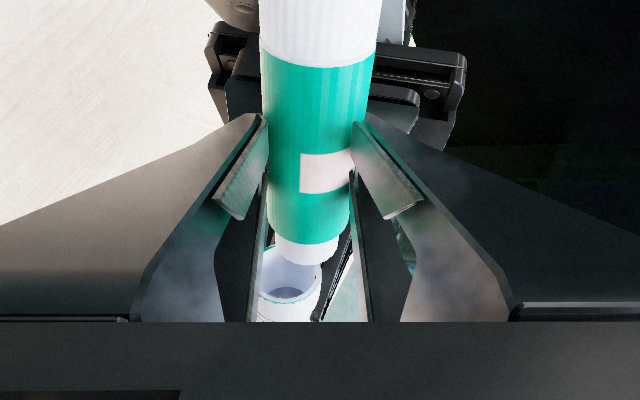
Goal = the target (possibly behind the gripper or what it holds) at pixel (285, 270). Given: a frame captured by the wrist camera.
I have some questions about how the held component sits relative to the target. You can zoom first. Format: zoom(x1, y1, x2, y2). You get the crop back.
zoom(150, 20, 460, 330)
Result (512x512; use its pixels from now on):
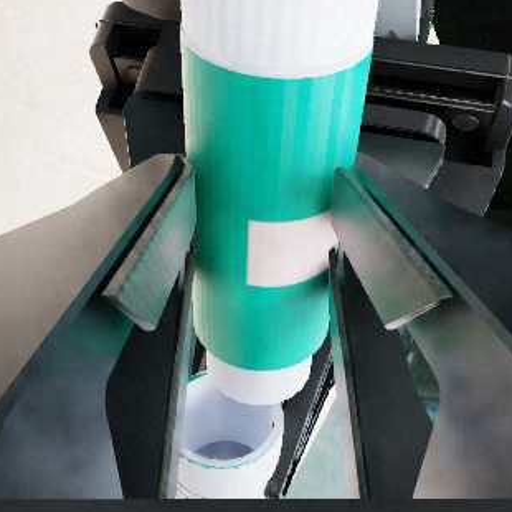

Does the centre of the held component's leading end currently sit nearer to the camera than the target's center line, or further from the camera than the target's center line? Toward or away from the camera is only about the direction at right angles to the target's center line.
further

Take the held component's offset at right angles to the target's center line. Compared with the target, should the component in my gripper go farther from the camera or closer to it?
It should go closer to the camera.

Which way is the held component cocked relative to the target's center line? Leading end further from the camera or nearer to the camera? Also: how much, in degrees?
0.9 degrees nearer

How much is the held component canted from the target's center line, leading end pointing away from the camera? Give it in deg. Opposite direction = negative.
-0.9

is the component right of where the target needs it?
yes

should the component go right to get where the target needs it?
no
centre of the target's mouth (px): [223, 414]
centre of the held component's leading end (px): [258, 362]
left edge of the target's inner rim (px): [170, 413]
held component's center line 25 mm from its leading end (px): [264, 267]
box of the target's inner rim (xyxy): [170, 372, 275, 460]
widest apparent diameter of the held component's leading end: 103 px
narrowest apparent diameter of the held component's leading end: 80 px
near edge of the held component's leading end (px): [258, 405]
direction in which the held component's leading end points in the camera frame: [-0.06, 0.70, 0.72]
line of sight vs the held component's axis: 38.8 degrees
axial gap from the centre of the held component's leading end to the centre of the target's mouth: 14.8 mm
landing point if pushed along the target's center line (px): [256, 406]
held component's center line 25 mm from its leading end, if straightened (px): [263, 269]
